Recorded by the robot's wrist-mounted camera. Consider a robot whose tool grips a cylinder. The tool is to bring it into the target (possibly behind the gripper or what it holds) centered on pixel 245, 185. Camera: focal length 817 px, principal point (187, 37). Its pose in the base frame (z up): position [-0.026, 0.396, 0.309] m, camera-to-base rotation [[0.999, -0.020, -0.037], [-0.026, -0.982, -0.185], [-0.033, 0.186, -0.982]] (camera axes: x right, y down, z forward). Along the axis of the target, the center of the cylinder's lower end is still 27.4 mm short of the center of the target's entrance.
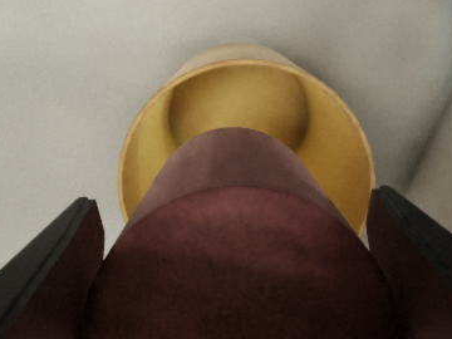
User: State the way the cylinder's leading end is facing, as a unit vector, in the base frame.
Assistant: [0.01, -0.22, -0.98]

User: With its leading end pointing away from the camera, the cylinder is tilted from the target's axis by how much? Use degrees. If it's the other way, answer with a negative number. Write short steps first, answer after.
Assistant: If it were straight, the cylinder would be seen about 23° from end-on
It's seen about 10° from end-on
Its back end leans 23 - 10 = 13° nearer to the camera, so its leading end points further from the camera
So: 13

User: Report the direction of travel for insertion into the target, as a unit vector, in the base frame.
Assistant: [0.00, 0.00, -1.00]

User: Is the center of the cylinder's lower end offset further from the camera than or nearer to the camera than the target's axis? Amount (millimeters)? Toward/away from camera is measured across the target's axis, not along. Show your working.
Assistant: Leading end at (233, 210), target at (245, 185)
Gap along the axis ≈ 27.4 mm
Pushed straight in, it lands at (231, 174)
Its miss has a component of 12.2 px nearer to the camera
Scale that way ≈ 3.21 px/mm
Offset = 12.2 / 3.21 = 3.8 mm
So: 3.8 mm nearer

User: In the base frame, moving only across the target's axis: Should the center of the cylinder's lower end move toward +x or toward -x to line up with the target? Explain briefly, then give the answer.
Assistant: Move to the right ≈ 3.8 mm, along [1.00, 0.06, 0.00]
Move further from the camera ≈ 3.8 mm, along [0.06, -1.00, 0.00]
x: 3.8 × 1.0 + 3.8 × 0.06 = 4.0 mm
So: +x

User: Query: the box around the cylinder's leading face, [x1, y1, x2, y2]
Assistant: [150, 126, 318, 295]

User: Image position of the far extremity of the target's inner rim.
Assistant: (254, 299)

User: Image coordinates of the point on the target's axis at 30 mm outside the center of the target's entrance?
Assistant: (249, 227)

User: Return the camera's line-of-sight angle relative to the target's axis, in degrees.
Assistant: 21

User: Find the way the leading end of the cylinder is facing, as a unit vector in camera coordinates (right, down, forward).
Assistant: [0.05, 0.03, 1.00]

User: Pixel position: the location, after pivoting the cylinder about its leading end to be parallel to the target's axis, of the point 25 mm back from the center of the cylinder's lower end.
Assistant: (236, 253)
